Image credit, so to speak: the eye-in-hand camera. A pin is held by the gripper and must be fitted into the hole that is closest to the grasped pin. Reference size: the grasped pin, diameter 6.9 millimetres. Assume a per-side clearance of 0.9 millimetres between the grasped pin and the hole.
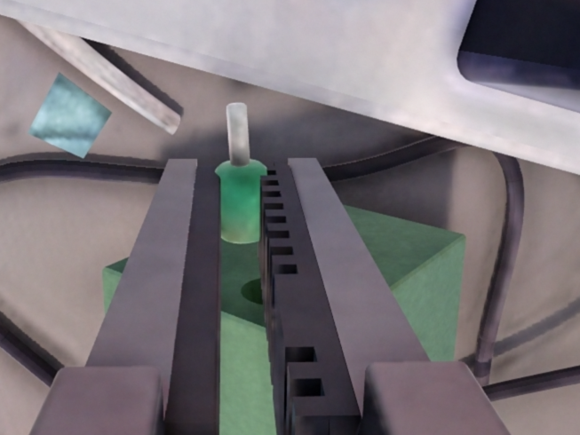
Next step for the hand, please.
Tilt the pin's back end 3.7 deg right, pivoting on its leading end. Shift the pin 3.7 mm right and 4.6 mm away from the camera. Then guide it straight in.
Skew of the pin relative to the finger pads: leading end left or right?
right
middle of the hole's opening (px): x=272, y=290
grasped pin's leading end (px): x=244, y=234
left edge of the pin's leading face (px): x=217, y=236
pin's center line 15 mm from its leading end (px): x=237, y=117
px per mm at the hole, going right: 7.4
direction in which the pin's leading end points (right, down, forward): [0.06, 0.95, 0.32]
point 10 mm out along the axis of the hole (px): x=273, y=221
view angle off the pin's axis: 68.3 deg
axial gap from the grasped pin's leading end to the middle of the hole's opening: 9.9 mm
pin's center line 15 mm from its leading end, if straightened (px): x=245, y=117
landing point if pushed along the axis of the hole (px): x=244, y=306
